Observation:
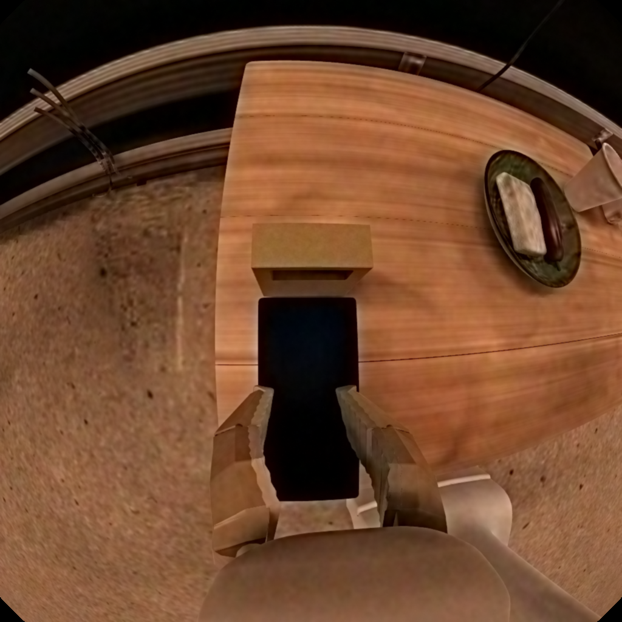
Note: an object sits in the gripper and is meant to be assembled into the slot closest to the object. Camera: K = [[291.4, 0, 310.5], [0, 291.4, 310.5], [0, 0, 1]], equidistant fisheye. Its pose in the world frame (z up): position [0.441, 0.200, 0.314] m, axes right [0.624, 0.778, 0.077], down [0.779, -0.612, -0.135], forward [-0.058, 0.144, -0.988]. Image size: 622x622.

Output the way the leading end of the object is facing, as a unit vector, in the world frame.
[-0.79, 0.61, -0.01]
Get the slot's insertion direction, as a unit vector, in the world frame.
[-0.80, 0.61, 0.00]
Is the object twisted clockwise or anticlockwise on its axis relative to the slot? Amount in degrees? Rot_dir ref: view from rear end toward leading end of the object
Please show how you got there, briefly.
Across its leading end, its midline runs from (260, 301) to (351, 300)
Matched to the slot, that would run from (260, 300) to (351, 300)
So it's rolled about 1° anticlockwise
Final answer: anticlockwise, 1°
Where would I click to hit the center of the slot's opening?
(310, 275)
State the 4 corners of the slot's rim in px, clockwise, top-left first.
(269, 270), (354, 270), (346, 280), (271, 280)
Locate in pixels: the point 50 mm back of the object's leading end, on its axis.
(307, 381)
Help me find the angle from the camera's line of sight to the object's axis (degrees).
80°
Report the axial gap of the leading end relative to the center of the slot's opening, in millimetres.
23.8 mm
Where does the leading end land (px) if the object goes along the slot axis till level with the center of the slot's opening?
(305, 264)
